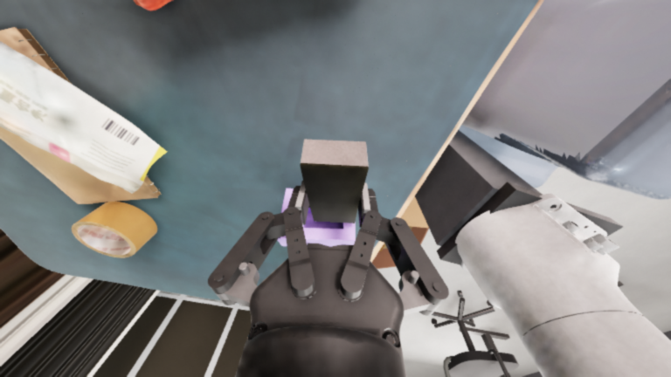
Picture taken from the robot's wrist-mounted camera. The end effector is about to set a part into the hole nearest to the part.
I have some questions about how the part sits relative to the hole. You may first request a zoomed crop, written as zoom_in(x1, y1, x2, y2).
zoom_in(250, 120, 390, 260)
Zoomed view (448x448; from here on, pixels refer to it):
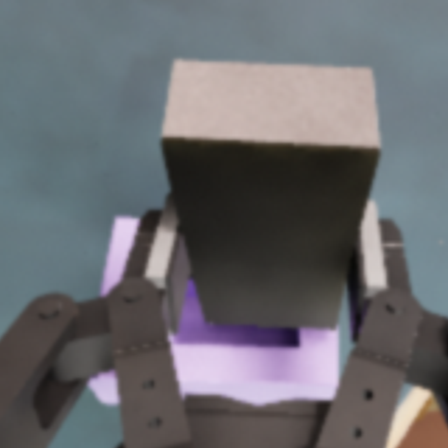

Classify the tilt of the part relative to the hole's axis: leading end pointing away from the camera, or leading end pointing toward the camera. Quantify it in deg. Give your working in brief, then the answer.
If it were straight, the part would be seen about 26° from end-on
It's seen about 23° from end-on
Its back end leans 26 - 23 = 3° toward the camera, so its leading end points away from the camera
Final answer: 3° away

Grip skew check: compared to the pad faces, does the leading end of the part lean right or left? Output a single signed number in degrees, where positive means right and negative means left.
0

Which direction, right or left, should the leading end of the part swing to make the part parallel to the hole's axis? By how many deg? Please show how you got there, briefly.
Leading end at (272, 295)
50 mm back along its center line: (272, 231)
If it were straight, that would be at (270, 222)
The difference has a component of 1.4 px right
At about 3.28 px/mm, that's 1.4 / 3.28 = 0.4 mm
Its back end leans asin(0.4 / 50) = 0° that way
Final answer: 0°

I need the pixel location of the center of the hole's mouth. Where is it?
(234, 312)

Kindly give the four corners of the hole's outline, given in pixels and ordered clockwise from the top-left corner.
(172, 278), (301, 282), (300, 348), (163, 344)

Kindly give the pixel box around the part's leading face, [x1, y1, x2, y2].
[205, 261, 337, 330]

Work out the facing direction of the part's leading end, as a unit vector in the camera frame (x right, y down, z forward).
[0.00, 0.49, 0.87]

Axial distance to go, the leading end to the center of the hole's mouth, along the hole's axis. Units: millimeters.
8.2 mm

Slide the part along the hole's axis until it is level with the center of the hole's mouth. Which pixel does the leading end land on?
(272, 304)

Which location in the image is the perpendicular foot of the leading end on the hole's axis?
(232, 302)
